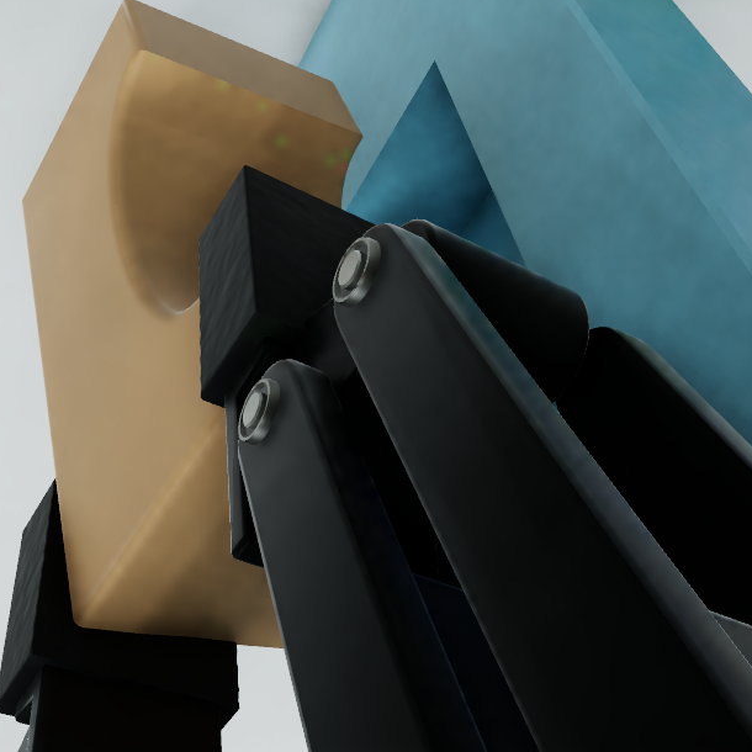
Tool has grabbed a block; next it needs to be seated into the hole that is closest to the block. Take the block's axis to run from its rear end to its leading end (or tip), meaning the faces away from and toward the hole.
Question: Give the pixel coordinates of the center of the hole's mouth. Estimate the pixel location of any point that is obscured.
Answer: [426, 313]
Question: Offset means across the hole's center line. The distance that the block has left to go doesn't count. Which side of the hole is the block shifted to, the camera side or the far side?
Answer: The far side, 3.6 mm.
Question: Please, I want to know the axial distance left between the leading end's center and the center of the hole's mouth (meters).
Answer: 0.0069 m
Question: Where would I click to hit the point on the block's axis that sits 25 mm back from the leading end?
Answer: [134, 277]
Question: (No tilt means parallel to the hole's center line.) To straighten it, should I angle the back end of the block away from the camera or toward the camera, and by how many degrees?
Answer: Away from the camera, 9 degrees
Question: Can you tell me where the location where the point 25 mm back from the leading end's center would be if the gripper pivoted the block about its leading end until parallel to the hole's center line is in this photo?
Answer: [123, 274]
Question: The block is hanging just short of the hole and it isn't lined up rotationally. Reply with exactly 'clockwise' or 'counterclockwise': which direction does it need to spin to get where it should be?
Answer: clockwise
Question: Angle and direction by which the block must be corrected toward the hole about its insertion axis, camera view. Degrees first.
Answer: 2° clockwise
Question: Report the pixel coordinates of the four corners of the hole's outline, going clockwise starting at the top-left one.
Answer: [434, 60], [598, 428], [415, 638], [325, 245]
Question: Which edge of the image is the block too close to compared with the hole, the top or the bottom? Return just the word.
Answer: bottom
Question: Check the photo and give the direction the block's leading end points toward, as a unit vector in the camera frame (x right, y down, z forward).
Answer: [0.82, 0.24, 0.52]
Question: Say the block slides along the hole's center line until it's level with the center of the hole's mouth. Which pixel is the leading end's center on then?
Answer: [400, 349]
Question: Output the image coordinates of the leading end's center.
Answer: [345, 334]
